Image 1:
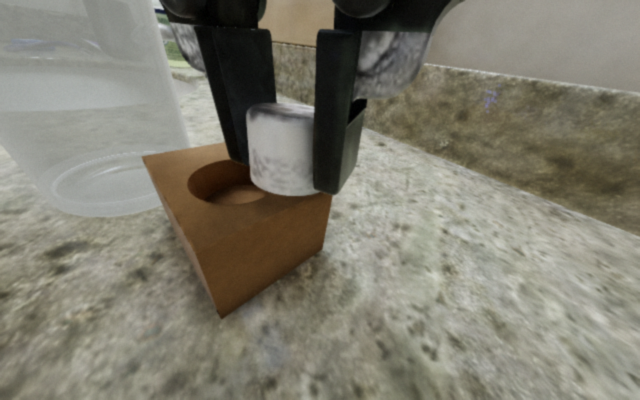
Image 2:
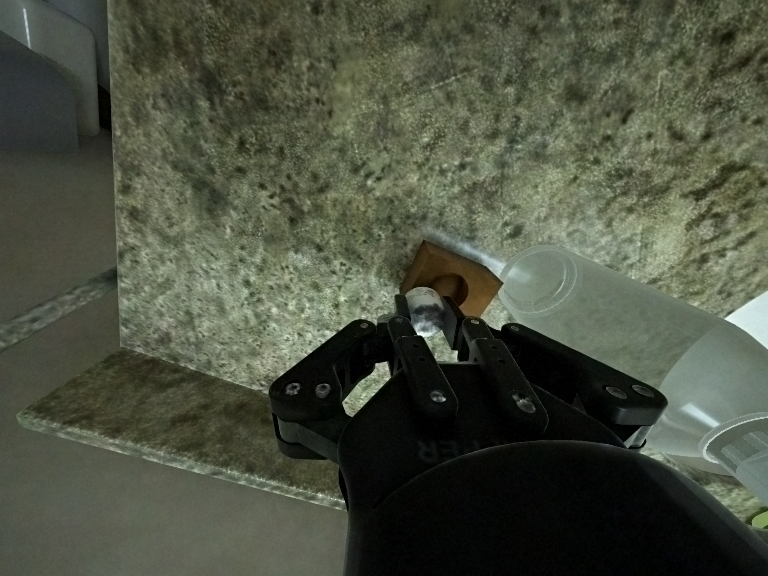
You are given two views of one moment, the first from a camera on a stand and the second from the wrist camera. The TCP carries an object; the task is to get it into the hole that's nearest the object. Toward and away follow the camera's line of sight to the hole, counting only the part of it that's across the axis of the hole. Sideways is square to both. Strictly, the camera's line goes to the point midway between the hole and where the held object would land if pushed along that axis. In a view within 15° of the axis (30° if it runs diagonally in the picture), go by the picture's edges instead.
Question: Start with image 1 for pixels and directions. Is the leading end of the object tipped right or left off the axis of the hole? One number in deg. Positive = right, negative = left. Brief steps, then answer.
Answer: Leading end at (292, 175)
20 mm back along its center line: (294, 116)
If it were straight, that would be at (294, 118)
The difference has a component of 1.0 px right
At about 3.26 px/mm, that's 1.0 / 3.26 = 0.3 mm
Its back end leans asin(0.3 / 20) = 1° that way, so its leading end points left
=> -1
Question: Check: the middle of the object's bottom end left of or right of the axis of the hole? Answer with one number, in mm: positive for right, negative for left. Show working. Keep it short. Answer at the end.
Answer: Leading end at (292, 175), hole at (237, 177)
Gap along the axis ≈ 3.6 mm
Pushed straight in, it lands at (291, 183)
Its miss has a component of 54.4 px right
Scale that way ≈ 2.8 px/mm
Offset = 54.4 / 2.8 = 19.4 mm
=> 19.4
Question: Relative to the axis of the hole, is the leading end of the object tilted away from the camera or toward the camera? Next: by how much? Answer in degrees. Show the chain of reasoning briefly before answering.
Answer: If it were straight, the object would be seen about 60° from end-on
It's seen about 65° from end-on
Its back end leans 65 - 60 = 5° away from the camera, so its leading end points toward the camera
=> Toward, 5 deg
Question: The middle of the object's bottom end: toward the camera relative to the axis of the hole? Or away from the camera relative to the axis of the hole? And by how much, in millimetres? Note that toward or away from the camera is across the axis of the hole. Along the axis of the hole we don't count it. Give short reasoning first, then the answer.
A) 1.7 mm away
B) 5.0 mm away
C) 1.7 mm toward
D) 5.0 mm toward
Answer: Image 1: leading end at (292, 175), hole at (237, 177)
Image 2: leading end at (421, 303), hole at (446, 292)
Let g be the gap along the axis, d the offset away from image 1's camera, and s the offset to the right in image 1
s ≈ 19.4 mm
In image 1 it looks -0.9 mm out along the axis: 0.86 g + 0.5 d - 0.07 s = -0.9
In image 2 it looks 0.1 mm out along the axis: 0.49 g + 0.86 d + 0.14 s = 0.1
Solving: g = 3.4 mm, d = -5.0 mm
=> D
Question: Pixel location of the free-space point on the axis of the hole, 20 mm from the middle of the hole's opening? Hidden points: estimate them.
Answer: (228, 122)
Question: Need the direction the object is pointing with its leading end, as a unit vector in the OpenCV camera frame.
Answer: [-0.11, 0.84, 0.52]
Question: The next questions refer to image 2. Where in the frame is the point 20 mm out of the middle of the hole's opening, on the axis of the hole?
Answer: (453, 306)
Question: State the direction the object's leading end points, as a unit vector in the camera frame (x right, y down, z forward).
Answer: [-0.01, -0.49, 0.87]
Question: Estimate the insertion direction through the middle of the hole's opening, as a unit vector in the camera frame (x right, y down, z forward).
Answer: [0.03, -0.43, 0.90]
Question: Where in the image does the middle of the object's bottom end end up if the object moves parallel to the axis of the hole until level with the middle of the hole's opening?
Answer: (420, 301)
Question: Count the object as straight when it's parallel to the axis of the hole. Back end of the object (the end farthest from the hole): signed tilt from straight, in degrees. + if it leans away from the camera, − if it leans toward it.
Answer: 5°
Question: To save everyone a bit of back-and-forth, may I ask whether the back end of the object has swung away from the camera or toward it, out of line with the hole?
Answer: Away
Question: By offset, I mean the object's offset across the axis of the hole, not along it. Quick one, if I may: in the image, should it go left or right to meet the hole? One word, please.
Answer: right
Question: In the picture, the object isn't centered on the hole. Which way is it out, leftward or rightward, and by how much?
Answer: Leftward, 20.1 mm
